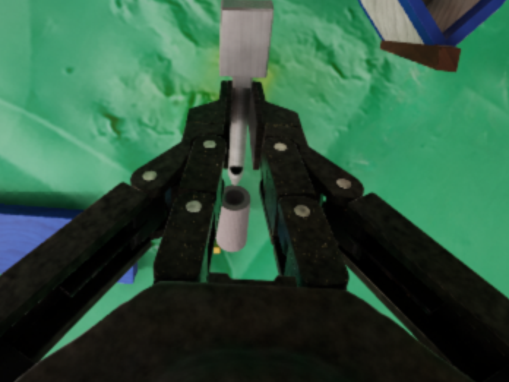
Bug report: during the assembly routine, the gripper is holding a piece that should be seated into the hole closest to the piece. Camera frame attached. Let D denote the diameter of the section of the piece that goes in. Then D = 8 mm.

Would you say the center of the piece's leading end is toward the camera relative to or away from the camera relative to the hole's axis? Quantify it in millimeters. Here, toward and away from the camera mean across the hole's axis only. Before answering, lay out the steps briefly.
Leading end at (235, 183), hole at (234, 197)
Gap along the axis ≈ 15.2 mm
Pushed straight in, it lands at (233, 203)
Its miss has a component of 6.1 px toward the camera
Scale that way ≈ 1.48 px/mm
Offset = 6.1 / 1.48 = 4.1 mm
=> Toward, 4.1 mm
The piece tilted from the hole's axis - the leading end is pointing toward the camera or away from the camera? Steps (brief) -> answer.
If it were straight, the piece would be seen about 43° from end-on
It's seen about 40° from end-on
Its tail end leans 43 - 40 = 3° toward the camera, so its leading end points away from the camera
=> Away
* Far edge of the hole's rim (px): (234, 190)
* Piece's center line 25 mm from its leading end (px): (237, 148)
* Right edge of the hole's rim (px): (242, 198)
